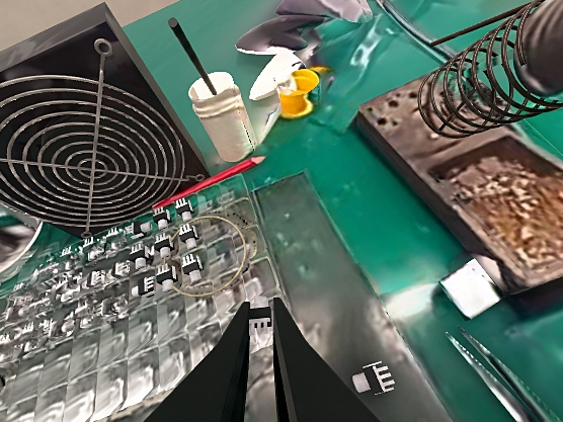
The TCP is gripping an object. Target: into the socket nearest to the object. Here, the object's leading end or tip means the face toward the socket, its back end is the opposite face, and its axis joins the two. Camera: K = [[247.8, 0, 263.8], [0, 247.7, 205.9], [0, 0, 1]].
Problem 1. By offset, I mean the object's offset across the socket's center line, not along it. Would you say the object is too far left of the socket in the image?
No
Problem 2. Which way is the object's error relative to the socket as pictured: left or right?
Right
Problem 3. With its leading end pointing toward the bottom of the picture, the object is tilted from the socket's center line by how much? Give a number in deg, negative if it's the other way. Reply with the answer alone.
12.7
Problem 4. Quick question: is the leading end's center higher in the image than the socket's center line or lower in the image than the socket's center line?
lower
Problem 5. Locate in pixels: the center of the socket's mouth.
x=271, y=316
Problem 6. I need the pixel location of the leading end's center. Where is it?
x=263, y=321
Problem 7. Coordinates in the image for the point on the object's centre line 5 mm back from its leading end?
x=261, y=317
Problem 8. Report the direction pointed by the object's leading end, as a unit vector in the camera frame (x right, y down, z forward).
[0.21, 0.70, 0.68]
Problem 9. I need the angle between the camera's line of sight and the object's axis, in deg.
24.0°
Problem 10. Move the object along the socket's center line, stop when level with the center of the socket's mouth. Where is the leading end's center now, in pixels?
x=275, y=328
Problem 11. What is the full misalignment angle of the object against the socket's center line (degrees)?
12.7°
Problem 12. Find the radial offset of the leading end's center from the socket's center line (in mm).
6.4 mm
